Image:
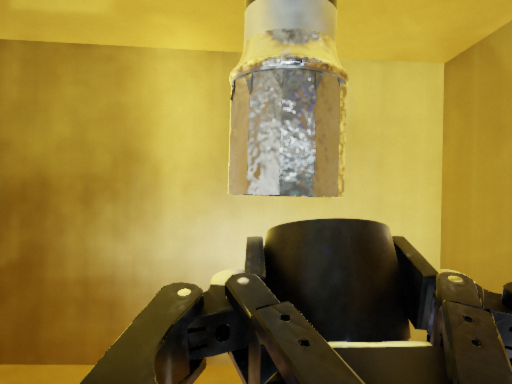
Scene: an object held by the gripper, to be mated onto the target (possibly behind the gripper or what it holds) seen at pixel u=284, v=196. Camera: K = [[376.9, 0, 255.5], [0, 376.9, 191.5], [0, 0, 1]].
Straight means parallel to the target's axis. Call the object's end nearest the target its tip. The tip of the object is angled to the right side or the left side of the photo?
It is angled to the left side.
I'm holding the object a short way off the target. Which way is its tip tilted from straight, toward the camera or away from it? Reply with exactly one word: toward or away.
away
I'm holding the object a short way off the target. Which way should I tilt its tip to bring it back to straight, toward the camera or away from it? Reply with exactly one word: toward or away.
toward
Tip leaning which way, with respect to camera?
Away from the camera.
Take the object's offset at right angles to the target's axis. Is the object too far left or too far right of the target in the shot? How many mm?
Right, 18 mm
